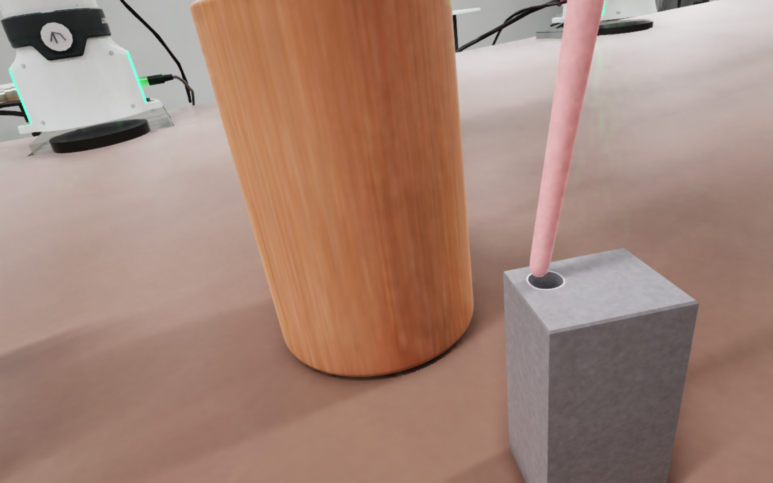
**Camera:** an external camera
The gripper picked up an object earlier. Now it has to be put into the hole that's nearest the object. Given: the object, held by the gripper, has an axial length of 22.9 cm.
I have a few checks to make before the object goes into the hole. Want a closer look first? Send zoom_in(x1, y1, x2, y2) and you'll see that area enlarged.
zoom_in(460, 170, 620, 330)
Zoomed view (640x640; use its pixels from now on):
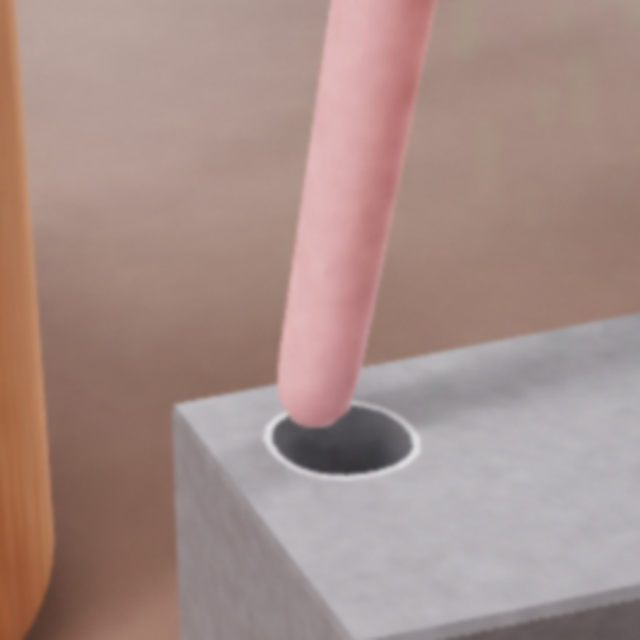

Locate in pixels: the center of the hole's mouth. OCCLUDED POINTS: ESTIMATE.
x=341, y=439

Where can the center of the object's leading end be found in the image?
x=309, y=421

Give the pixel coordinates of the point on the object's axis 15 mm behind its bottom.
x=351, y=181

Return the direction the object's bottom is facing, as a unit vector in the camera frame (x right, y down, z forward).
[0.02, 0.86, 0.51]

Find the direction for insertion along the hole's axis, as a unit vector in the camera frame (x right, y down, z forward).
[0.14, 0.89, 0.44]

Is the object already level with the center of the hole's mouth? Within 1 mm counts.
Yes

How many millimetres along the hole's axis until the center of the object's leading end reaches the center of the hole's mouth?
1 mm

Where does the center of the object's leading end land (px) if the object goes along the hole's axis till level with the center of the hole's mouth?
x=309, y=435

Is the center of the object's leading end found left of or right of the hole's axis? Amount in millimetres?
Left, 2 mm

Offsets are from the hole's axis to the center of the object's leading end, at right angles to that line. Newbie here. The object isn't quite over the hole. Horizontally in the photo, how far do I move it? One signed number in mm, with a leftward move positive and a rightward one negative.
-2 mm

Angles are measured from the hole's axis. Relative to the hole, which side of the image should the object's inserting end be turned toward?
Right

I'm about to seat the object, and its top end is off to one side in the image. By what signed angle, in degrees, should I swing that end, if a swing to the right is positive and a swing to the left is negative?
-8°

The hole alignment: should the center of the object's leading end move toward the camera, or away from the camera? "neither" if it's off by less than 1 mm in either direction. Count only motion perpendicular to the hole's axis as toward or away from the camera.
neither

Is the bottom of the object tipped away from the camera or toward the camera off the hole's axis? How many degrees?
Away, 2°

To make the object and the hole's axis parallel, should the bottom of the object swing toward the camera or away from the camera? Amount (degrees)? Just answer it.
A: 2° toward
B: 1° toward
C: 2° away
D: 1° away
A
